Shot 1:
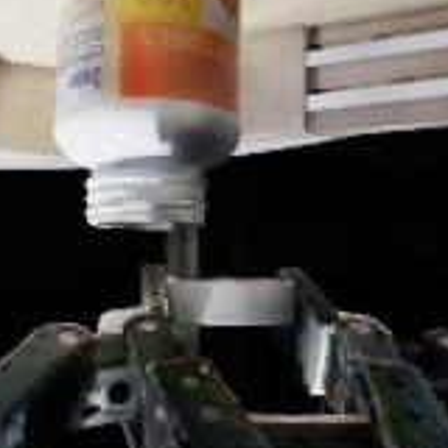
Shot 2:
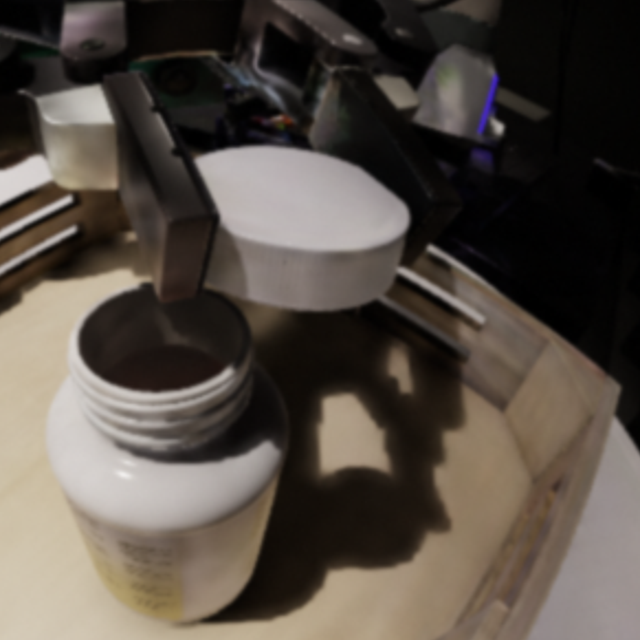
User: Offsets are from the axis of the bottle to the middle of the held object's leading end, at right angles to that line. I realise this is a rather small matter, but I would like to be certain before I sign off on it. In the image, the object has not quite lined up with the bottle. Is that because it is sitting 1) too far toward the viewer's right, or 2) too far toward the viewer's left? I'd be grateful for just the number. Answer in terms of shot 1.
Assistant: 1
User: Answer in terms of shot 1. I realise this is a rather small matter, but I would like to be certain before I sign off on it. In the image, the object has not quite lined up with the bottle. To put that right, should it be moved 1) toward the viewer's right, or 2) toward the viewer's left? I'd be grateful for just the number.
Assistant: 2
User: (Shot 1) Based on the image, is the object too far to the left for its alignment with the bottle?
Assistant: No
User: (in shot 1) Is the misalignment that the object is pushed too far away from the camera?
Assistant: Yes
